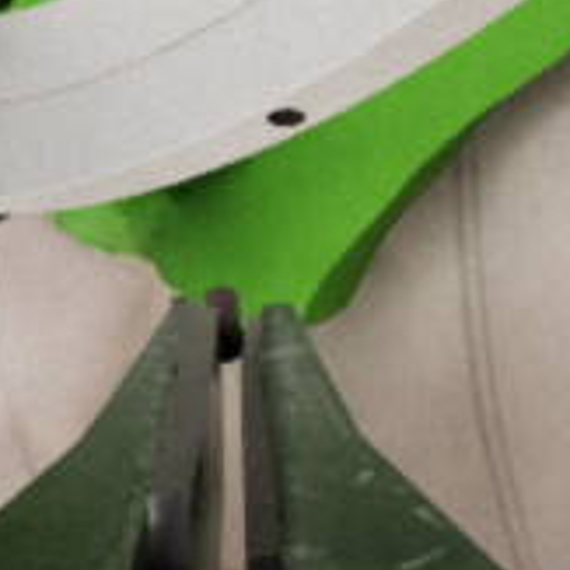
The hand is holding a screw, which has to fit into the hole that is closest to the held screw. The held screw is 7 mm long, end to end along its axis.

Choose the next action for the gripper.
Tilt the screw's back end 2 deg left and 26 deg away from the camera, pivoting on its leading end. Move the screw 8 mm right and 3 mm away from the camera. Then push it straight in.
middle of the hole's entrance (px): (286, 117)
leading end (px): (220, 301)
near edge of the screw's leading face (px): (219, 286)
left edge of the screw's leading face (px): (200, 302)
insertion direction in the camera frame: [-0.01, -0.93, 0.37]
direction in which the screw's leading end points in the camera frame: [-0.04, -0.67, 0.74]
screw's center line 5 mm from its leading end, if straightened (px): (221, 346)
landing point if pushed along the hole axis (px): (217, 106)
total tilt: 26 deg
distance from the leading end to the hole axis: 8 mm
